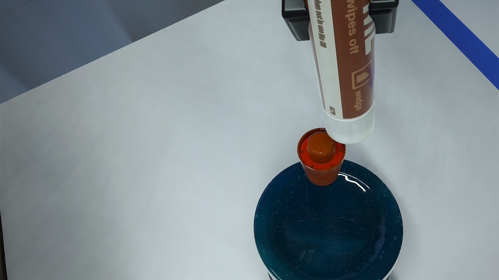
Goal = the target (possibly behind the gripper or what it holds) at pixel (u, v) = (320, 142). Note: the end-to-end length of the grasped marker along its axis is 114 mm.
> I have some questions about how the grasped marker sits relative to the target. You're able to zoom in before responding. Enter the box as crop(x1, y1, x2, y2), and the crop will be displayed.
crop(280, 50, 420, 190)
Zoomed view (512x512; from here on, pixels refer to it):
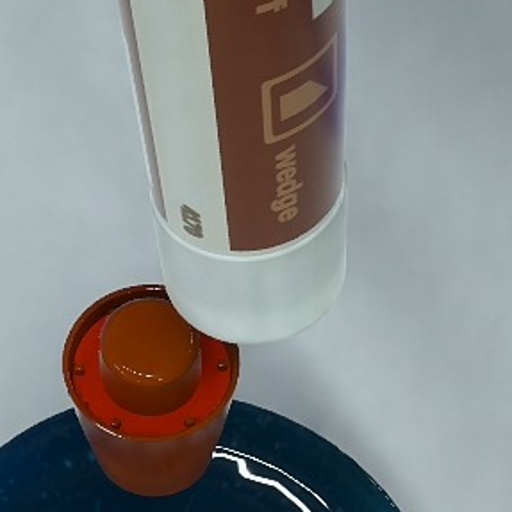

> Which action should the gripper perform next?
Tilt the grasped marker's top 5° right and 2° toward the camera, pivoting on its lower end. Move the grasped marker 10.4 mm left and 6.4 mm toward the camera. Then guide it straight on.
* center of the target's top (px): (149, 337)
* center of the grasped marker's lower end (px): (253, 269)
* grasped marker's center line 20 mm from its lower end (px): (243, 155)
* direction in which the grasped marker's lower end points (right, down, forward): [0.25, 0.49, 0.84]
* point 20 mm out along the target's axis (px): (144, 240)
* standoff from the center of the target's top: 3.4 mm
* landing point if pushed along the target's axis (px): (252, 284)
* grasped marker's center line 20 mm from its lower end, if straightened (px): (262, 162)
